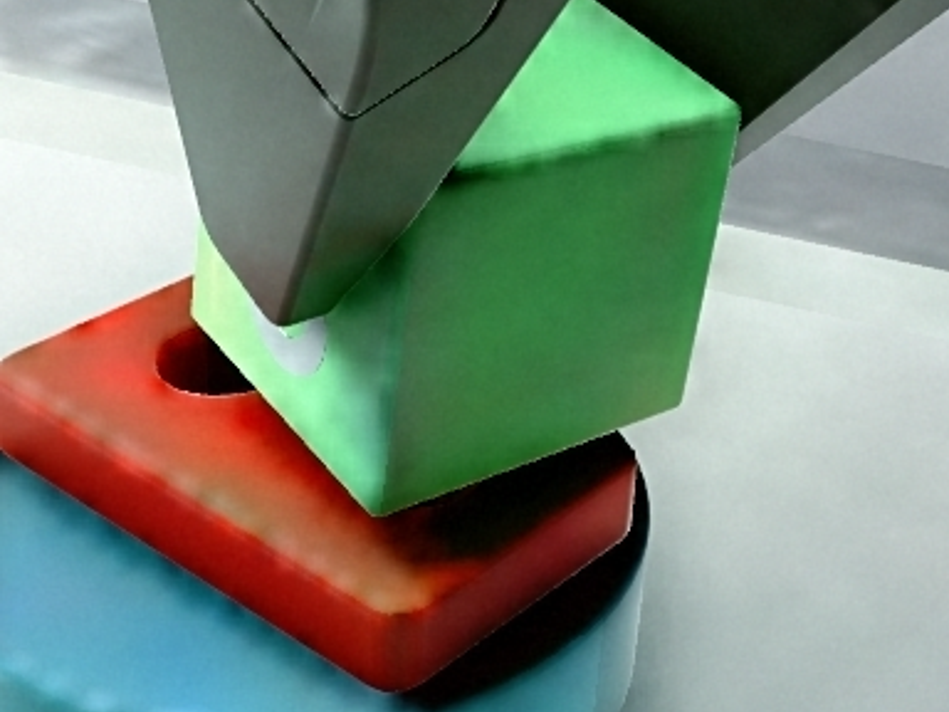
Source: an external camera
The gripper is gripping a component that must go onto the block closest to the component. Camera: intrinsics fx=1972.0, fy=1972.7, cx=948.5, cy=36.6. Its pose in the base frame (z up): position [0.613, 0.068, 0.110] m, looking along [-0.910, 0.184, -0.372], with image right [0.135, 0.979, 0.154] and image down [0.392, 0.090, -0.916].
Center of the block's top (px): (317,406)
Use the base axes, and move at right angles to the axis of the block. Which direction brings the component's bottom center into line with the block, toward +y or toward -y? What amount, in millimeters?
8.6 mm -y
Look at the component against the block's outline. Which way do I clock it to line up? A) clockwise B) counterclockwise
B
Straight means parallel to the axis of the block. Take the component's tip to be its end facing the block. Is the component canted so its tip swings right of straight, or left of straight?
Left
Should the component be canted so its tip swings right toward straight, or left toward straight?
Right
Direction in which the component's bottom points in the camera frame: [-0.22, 0.88, 0.41]
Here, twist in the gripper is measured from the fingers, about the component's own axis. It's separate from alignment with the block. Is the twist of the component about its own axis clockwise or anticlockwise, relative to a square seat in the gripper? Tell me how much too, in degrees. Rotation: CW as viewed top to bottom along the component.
2.2° clockwise
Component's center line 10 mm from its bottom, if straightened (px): (446,250)
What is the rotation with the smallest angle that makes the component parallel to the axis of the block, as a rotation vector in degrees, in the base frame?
[3, -3, 0]
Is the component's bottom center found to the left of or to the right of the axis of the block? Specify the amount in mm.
8.7 mm right
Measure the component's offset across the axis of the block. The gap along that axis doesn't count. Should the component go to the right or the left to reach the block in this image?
The left
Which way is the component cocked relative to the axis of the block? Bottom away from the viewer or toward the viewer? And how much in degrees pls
3.5° away
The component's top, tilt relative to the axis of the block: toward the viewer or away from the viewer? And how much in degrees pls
3.5° toward
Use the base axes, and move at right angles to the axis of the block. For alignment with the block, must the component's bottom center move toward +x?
Yes
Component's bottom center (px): (438,364)
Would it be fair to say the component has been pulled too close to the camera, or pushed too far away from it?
pushed
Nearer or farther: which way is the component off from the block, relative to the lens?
Farther
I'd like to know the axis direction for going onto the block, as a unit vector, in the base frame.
[0.00, 0.00, -1.00]
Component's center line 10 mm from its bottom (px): (454,255)
